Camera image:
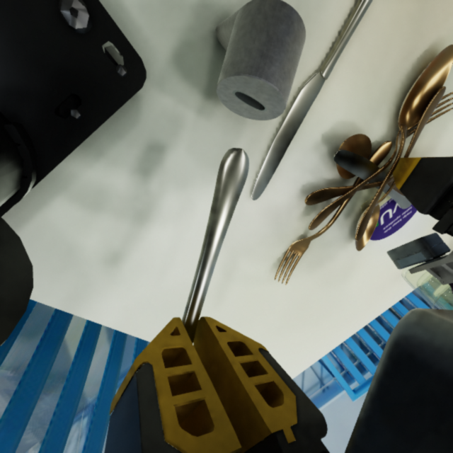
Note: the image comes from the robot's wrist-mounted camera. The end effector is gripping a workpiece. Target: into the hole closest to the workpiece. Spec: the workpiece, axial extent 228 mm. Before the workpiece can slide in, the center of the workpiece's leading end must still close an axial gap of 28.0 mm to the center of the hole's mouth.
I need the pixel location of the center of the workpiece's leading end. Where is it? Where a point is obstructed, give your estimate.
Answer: (240, 149)
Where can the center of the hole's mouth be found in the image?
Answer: (250, 101)
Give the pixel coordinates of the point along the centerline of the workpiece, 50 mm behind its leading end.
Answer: (215, 238)
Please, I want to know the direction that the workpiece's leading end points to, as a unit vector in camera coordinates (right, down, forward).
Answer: [0.27, -0.96, -0.02]
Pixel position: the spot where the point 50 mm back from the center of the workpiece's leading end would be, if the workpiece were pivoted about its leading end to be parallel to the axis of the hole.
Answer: (214, 238)
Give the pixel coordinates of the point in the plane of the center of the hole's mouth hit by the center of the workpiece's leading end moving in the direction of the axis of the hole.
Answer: (254, 98)
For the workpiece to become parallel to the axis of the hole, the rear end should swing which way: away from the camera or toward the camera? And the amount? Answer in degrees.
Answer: Away, 1°
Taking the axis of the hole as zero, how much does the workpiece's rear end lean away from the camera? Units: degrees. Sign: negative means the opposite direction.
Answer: -1
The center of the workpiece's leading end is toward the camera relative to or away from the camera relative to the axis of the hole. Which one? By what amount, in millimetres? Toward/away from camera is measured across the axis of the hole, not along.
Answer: Toward, 4.3 mm
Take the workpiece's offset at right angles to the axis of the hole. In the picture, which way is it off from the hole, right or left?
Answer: right
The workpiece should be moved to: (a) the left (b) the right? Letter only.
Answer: a
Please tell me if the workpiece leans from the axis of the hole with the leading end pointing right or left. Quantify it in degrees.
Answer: 0°
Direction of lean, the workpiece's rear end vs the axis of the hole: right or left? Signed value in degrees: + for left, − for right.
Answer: 0
